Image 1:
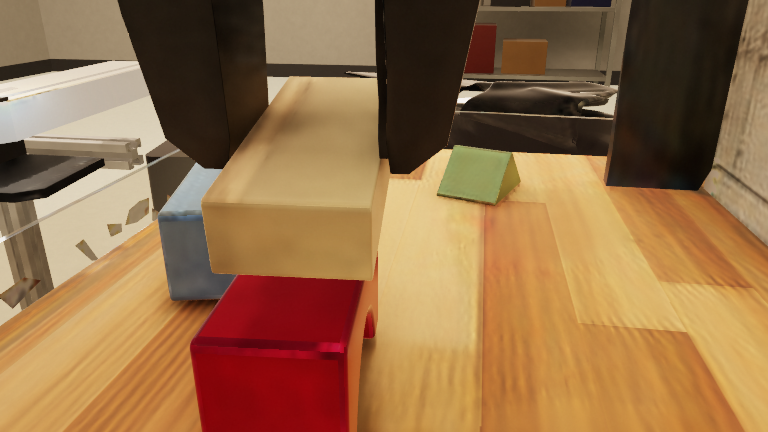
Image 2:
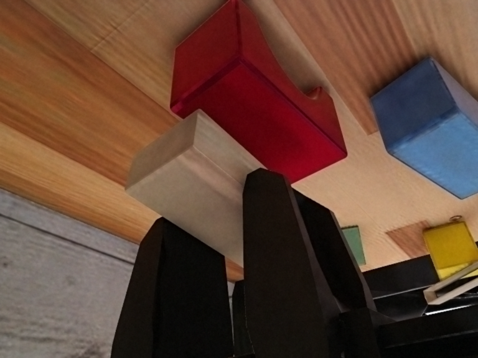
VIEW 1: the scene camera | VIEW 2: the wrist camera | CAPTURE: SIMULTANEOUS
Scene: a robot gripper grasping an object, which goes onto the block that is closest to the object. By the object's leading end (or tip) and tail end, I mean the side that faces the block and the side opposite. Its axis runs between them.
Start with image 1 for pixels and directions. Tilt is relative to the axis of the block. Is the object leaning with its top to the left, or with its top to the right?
Top to the left
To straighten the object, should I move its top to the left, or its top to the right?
Top to the right
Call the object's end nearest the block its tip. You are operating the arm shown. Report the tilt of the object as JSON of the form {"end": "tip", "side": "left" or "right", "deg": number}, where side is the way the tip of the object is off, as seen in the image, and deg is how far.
{"end": "tip", "side": "right", "deg": 1.7}
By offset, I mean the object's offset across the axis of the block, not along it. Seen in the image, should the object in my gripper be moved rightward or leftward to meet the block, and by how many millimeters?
Leftward, 5.6 mm
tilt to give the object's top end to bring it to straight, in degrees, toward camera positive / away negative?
-9.6°
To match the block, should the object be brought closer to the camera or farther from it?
Farther
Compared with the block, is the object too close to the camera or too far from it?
Too close
